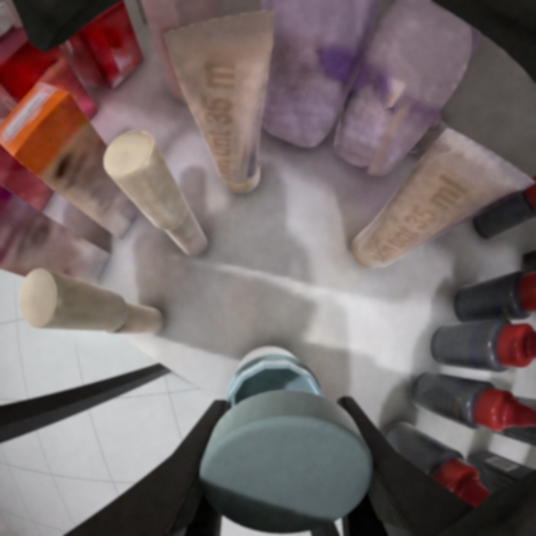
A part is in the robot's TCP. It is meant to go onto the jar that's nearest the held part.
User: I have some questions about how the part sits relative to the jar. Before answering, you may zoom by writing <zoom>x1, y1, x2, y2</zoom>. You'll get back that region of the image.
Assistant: <zoom>140, 286, 390, 536</zoom>
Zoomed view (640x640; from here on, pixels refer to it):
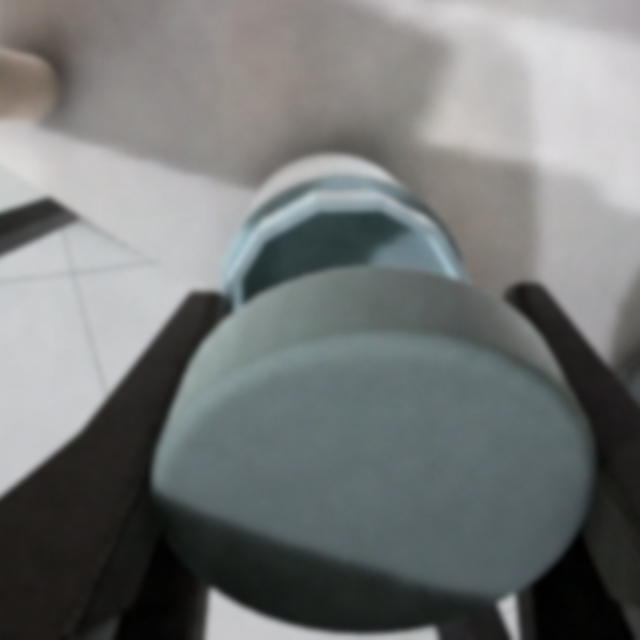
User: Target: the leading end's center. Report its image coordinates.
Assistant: (371, 424)
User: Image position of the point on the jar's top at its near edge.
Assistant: (322, 200)
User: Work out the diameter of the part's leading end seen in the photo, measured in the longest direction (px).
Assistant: 376
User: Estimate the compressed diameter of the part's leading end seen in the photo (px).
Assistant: 283
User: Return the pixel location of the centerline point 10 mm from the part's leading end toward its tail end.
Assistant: (374, 480)
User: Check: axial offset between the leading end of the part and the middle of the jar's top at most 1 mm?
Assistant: no
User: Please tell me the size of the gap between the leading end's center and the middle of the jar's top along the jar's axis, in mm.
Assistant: 24
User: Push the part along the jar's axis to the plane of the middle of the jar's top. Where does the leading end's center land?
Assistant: (355, 355)
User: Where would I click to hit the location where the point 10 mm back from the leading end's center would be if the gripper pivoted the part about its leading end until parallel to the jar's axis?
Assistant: (380, 465)
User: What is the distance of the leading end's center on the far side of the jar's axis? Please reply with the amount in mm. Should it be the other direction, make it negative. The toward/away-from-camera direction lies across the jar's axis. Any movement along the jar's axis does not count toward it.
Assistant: 6
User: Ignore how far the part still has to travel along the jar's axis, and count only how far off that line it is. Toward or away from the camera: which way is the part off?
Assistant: Away from the camera
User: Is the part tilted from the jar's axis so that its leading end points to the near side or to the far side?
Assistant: near side
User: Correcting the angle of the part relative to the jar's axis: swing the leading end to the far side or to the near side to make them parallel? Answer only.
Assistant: far side
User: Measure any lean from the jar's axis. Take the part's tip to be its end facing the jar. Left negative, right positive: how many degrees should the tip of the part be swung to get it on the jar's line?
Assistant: -5°
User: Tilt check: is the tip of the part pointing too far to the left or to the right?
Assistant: right
